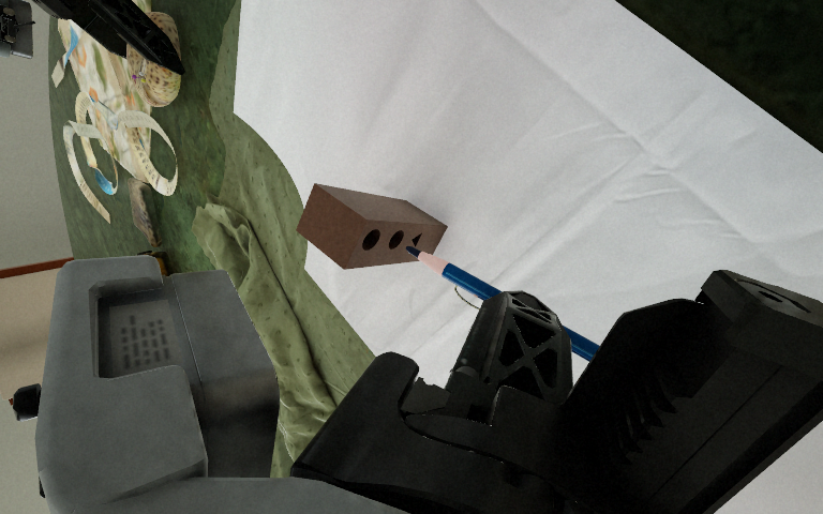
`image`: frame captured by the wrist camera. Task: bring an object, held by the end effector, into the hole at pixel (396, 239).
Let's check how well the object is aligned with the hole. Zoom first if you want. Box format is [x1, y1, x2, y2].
[330, 200, 460, 330]
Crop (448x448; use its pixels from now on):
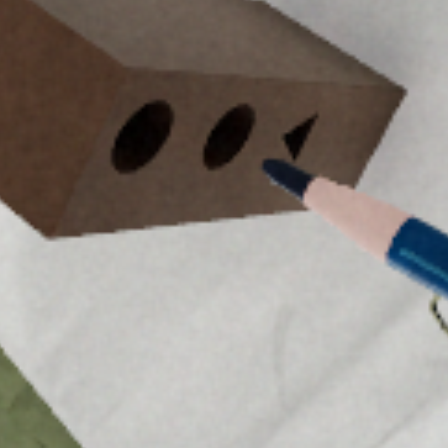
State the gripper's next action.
Swing the object's back end 5 deg down in the image, pivoting on its leading end. Move the object 8.1 mm away from the camera. Then slide it straight in.
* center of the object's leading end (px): (263, 162)
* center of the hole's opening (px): (229, 136)
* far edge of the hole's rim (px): (243, 146)
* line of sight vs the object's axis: 66 deg
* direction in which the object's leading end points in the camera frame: [-0.80, -0.46, 0.38]
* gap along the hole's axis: 10.5 mm
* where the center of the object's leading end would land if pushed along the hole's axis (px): (205, 122)
